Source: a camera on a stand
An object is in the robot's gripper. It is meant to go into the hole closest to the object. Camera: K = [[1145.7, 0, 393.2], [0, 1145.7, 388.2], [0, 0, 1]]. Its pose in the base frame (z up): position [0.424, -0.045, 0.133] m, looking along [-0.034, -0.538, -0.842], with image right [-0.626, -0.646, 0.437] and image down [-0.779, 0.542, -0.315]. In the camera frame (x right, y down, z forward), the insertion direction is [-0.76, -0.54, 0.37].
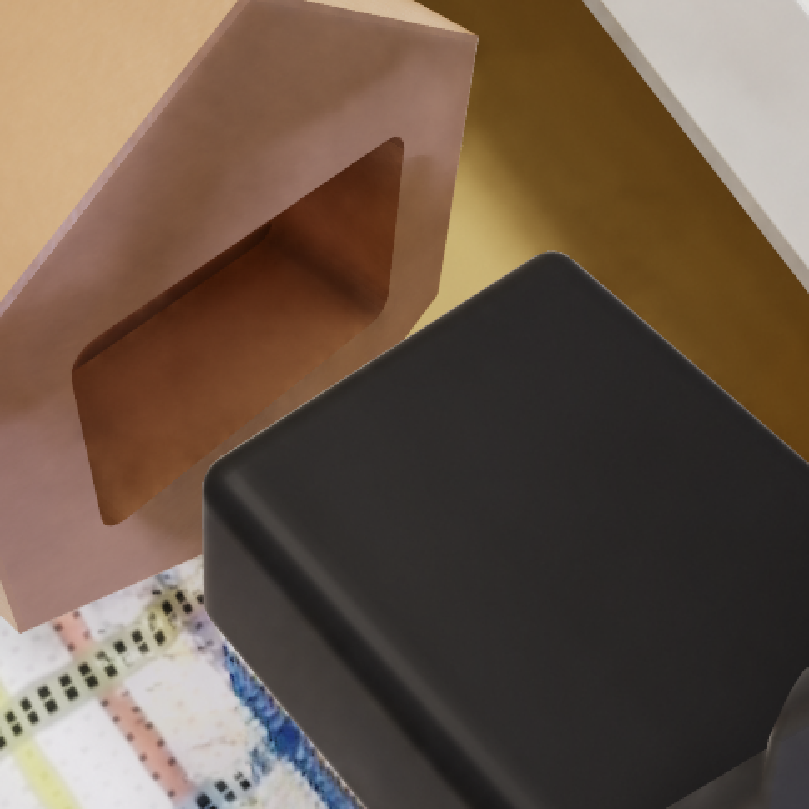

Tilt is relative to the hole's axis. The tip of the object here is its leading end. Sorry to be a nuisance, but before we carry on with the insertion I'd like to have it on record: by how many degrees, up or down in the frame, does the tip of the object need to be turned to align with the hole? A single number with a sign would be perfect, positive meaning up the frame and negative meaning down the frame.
-9°
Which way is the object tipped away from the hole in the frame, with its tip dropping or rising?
rising
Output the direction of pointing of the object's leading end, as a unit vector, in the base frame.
[0.92, -0.12, -0.38]
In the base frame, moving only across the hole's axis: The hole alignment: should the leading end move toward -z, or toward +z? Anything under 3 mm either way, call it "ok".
ok
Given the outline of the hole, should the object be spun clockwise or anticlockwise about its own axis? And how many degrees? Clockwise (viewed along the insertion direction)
1° clockwise
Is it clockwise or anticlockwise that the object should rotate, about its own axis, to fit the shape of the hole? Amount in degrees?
1° clockwise
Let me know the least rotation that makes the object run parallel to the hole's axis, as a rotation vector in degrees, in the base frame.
[3, 5, 6]
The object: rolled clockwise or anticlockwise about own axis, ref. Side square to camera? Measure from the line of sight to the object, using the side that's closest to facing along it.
clockwise
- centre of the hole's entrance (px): [256, 330]
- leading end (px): [372, 419]
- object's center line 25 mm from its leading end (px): [474, 524]
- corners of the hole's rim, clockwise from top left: [66, 357], [406, 127], [386, 311], [105, 536]
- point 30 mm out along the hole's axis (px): [385, 424]
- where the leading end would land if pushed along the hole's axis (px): [255, 334]
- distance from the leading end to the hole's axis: 0.8 mm
